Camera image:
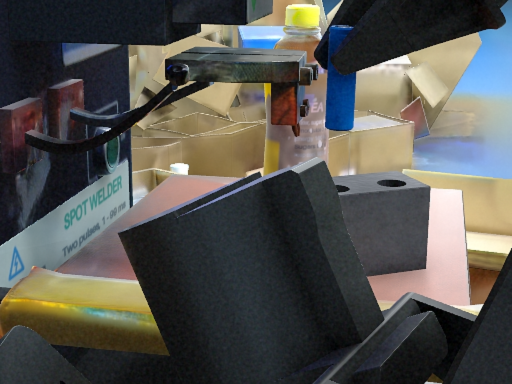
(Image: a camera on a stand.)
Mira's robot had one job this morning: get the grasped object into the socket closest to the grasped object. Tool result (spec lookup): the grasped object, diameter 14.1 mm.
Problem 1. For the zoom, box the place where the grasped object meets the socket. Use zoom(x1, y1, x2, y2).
zoom(270, 40, 430, 200)
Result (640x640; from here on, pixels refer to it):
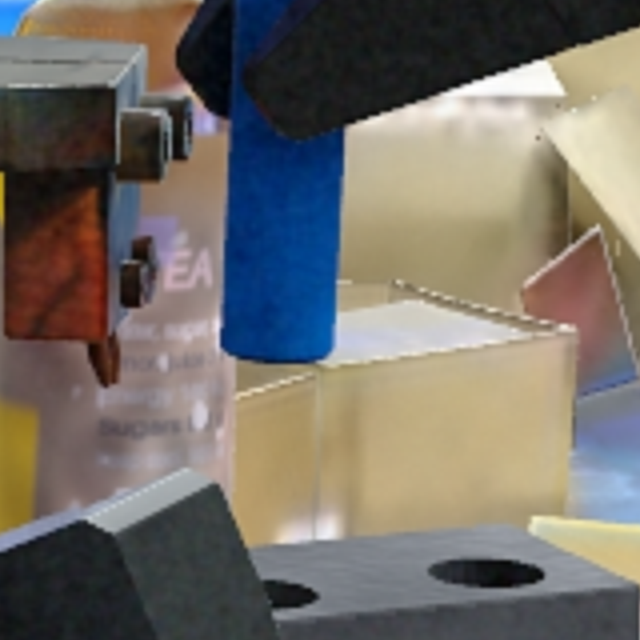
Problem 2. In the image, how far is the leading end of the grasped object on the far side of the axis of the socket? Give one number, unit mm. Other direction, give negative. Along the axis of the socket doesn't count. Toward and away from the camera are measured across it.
8
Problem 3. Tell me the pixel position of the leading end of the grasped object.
(276,354)
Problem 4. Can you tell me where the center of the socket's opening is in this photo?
(258,594)
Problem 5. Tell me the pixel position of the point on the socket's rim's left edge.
(197,592)
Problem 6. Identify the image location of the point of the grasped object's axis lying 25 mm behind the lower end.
(286,153)
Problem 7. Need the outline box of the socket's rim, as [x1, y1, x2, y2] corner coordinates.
[197, 579, 318, 610]
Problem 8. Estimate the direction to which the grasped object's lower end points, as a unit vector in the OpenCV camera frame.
[-0.03, 0.96, 0.26]
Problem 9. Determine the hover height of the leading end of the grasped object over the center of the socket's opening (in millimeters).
29 mm
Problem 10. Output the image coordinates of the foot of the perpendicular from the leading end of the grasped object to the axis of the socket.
(264,367)
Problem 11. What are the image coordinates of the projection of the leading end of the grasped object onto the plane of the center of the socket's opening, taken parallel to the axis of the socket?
(269,577)
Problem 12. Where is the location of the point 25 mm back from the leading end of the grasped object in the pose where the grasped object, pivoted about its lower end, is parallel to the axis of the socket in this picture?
(282,153)
